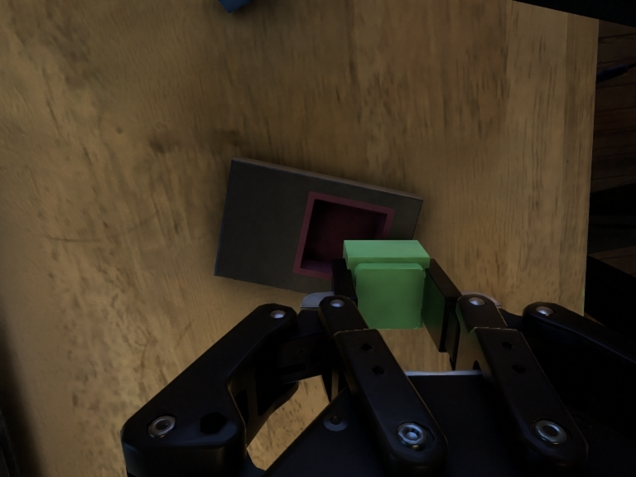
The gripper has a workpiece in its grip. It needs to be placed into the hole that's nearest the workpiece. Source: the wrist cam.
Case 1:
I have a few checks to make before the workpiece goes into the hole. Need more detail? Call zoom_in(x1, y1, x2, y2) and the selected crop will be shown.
zoom_in(240, 130, 520, 410)
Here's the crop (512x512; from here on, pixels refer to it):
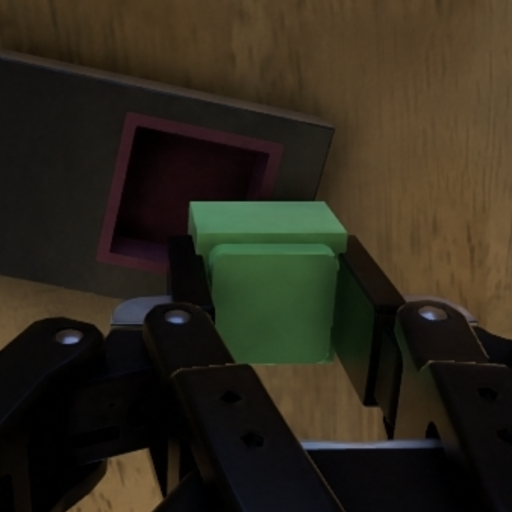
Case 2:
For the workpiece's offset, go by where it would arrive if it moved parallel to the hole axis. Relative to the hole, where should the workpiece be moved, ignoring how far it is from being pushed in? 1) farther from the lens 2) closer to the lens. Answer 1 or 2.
2
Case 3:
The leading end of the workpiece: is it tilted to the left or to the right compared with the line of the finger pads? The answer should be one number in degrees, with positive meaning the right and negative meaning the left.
0
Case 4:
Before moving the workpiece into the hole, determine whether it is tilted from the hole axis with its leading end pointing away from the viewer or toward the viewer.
toward
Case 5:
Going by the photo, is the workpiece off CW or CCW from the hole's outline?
It's off 11° CCW.
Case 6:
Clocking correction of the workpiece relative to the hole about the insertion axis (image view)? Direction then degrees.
CW 11 deg
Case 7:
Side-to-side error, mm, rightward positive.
10.4 mm
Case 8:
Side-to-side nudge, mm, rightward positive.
-10.4 mm
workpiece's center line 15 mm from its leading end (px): (264, 291)
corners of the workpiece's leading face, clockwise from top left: (189, 200), (324, 201), (313, 321), (184, 321)
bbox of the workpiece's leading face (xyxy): [184, 200, 324, 321]
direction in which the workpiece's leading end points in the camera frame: [-0.03, -0.33, 0.94]
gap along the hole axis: 0.56 cm
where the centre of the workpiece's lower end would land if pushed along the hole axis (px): (249, 255)
